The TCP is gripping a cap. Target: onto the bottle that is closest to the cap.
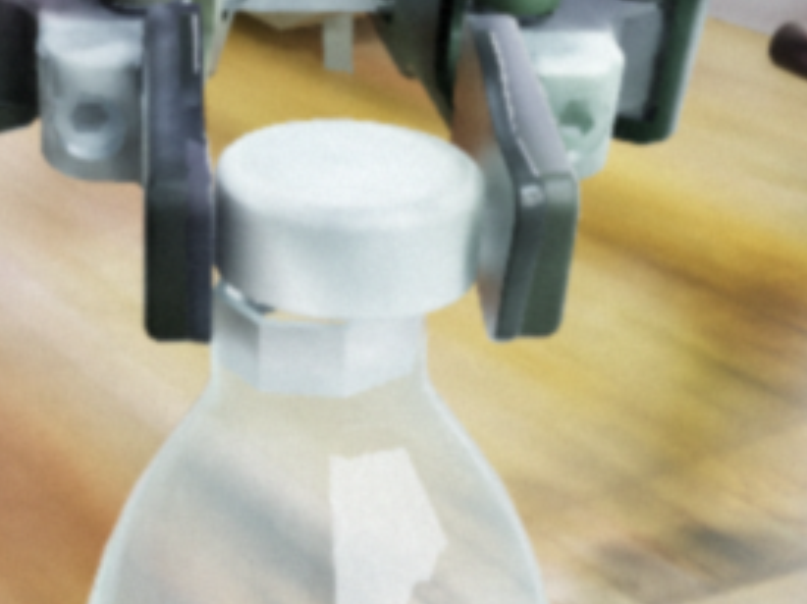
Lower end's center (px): (345, 261)
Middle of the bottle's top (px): (318, 280)
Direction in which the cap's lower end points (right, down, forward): [-0.08, 0.93, 0.36]
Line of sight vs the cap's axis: 64.9°
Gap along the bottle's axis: 0.34 cm
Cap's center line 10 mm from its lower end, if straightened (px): (345, 179)
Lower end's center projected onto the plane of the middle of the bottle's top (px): (345, 289)

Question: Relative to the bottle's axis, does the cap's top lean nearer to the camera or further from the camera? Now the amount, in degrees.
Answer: 0.8° further

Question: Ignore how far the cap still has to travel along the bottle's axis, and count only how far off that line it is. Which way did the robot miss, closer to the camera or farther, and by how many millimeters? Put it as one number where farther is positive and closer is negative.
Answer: -2.3 mm

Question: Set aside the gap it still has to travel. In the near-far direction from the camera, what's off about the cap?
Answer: It's too near the camera.
